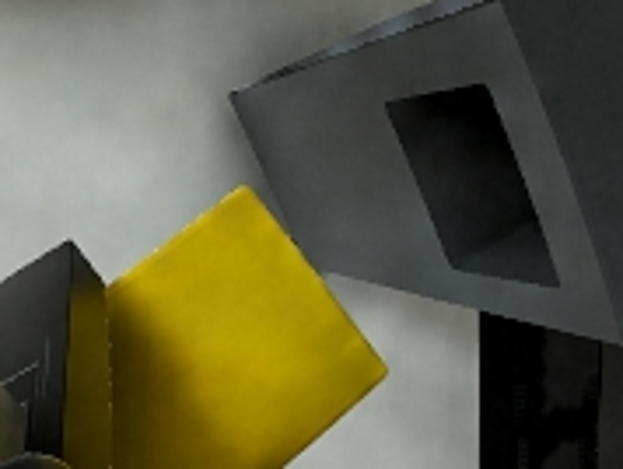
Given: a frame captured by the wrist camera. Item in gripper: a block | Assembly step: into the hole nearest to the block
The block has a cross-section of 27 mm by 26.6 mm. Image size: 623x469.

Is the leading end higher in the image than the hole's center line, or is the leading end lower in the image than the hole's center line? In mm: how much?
1 mm lower
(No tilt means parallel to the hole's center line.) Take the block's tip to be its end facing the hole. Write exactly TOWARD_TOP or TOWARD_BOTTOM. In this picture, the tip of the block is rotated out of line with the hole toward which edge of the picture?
TOWARD_TOP
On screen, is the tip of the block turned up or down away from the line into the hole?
up
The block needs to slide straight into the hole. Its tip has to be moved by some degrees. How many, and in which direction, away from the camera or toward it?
5 degrees, toward the camera.
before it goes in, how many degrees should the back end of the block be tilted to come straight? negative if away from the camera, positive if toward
-5°
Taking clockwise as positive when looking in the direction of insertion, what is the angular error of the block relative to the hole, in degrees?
-14°
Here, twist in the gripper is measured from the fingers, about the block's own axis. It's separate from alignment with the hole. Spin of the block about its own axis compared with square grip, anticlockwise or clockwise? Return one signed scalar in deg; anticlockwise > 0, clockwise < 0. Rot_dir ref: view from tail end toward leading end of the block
27
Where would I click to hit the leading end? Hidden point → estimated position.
(285,294)
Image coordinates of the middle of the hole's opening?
(467,187)
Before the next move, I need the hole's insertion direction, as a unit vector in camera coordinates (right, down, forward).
[0.89, -0.43, 0.13]
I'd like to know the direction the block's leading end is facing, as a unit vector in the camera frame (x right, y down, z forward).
[0.79, -0.57, 0.25]
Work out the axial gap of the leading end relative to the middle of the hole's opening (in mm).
29
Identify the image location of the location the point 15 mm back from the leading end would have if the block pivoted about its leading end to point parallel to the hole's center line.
(177,351)
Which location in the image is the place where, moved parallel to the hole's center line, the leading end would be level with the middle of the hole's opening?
(469,191)
